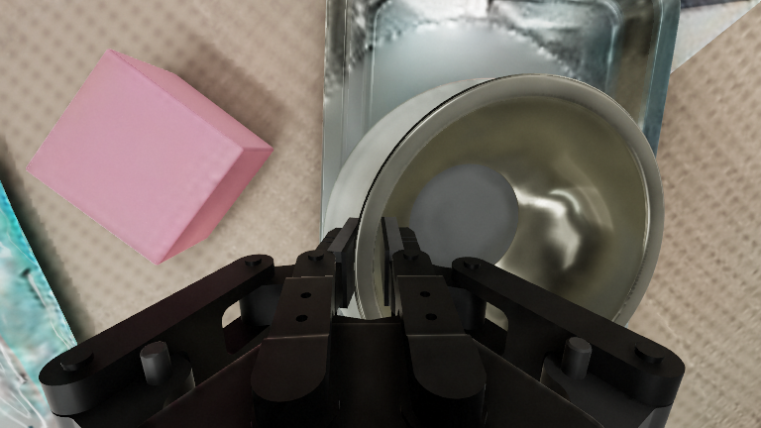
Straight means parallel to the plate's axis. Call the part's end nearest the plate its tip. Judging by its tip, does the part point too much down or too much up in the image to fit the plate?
up
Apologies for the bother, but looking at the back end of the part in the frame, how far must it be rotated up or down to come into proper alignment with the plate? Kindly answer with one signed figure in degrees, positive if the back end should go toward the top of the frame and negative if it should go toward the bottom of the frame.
+3°
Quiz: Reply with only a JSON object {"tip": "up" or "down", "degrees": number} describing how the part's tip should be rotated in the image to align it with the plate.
{"tip": "down", "degrees": 3}
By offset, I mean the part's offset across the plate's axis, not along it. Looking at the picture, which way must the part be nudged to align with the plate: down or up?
Down
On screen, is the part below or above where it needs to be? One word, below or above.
above
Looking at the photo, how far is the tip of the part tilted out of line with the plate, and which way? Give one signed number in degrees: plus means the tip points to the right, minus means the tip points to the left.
-11°
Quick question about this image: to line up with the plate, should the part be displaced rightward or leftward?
It should be displaced rightward.
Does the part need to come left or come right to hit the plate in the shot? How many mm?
Right, 14.8 mm
